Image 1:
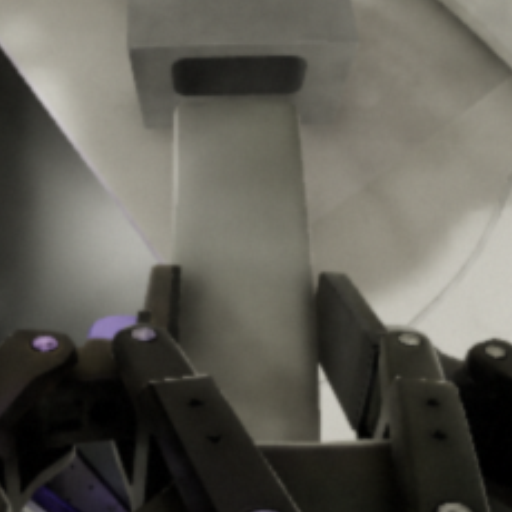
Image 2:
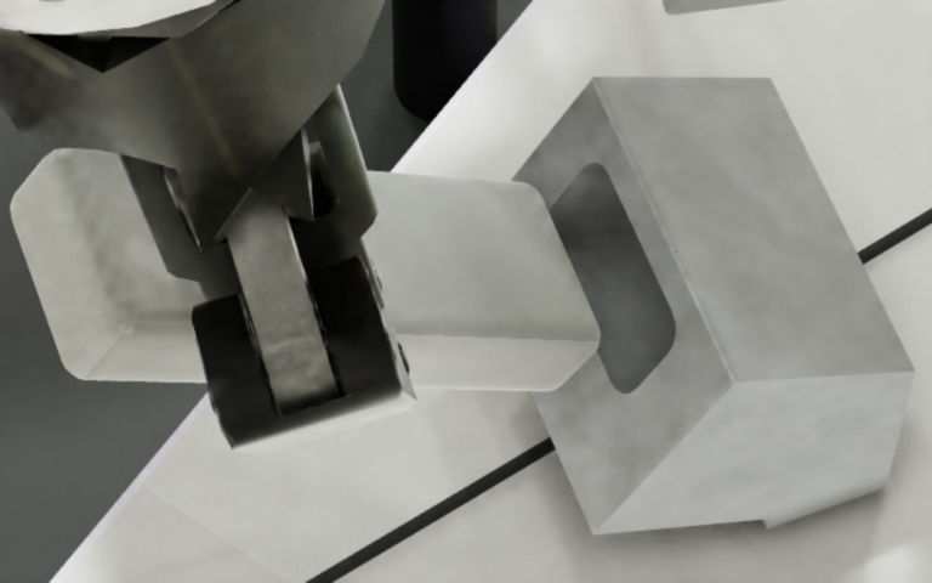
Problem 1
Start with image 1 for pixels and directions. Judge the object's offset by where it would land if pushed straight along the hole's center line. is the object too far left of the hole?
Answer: yes

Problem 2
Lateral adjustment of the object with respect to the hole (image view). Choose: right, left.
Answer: Right

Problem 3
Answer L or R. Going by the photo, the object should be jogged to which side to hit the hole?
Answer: R

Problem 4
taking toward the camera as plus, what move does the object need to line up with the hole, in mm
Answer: +5 mm

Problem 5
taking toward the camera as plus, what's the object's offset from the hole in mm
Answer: -5 mm

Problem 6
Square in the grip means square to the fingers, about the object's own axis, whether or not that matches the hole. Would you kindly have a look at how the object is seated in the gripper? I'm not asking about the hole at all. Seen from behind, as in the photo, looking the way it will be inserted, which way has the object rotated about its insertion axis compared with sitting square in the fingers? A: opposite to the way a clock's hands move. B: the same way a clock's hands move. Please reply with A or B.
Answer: A

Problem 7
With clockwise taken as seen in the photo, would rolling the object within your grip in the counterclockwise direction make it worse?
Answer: Yes

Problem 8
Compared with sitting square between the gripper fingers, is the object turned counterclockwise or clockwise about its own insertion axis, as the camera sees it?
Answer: Counterclockwise

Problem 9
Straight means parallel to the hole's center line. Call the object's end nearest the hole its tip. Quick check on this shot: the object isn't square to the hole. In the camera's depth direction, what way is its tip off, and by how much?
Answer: Away from the camera, 6°
